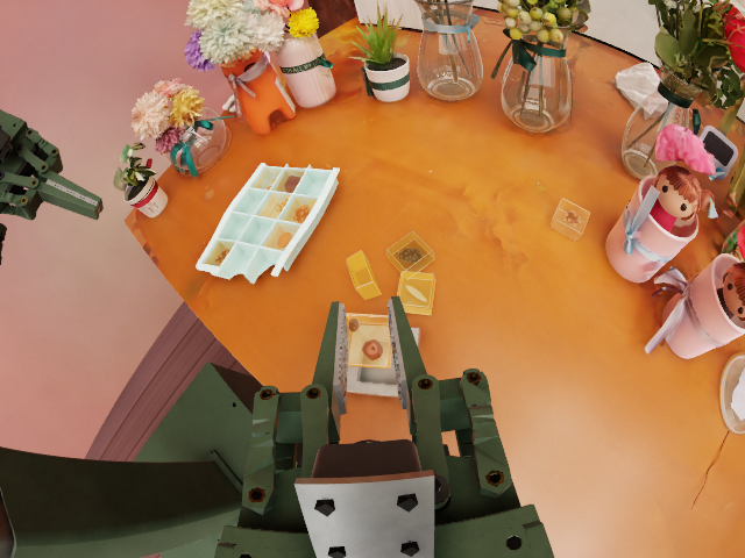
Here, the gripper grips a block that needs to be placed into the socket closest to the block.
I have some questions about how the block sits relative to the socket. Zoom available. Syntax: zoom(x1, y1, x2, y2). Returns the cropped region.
zoom(300, 300, 420, 420)
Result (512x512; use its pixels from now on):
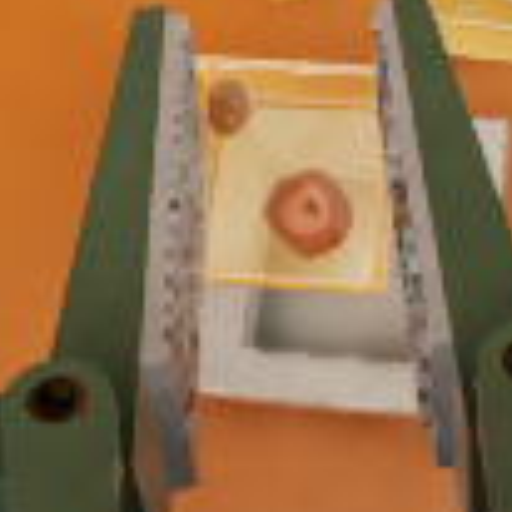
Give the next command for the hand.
Tilt the block's top 9° left, pivoting on its lower end. Roll it 2° clockwise, as seen from its top. Shift the block 3.7 mm down in the image. Then slide it straight in.
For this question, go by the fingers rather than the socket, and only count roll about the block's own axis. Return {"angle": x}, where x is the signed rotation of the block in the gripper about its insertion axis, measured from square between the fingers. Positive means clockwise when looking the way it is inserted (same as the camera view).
{"angle": 9}
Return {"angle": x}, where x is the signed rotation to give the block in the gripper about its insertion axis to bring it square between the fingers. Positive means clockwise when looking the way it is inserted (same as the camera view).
{"angle": -9}
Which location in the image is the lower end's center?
(292, 191)
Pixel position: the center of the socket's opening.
(340, 261)
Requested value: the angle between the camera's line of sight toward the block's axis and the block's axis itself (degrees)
12°
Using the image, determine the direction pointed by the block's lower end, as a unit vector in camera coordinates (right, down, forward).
[0.04, 0.40, 0.92]
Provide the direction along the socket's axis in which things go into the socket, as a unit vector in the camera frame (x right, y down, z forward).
[0.20, 0.42, 0.89]
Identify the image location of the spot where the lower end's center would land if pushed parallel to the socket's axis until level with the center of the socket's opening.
(337, 240)
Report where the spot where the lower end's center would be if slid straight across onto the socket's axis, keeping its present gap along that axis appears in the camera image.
(296, 215)
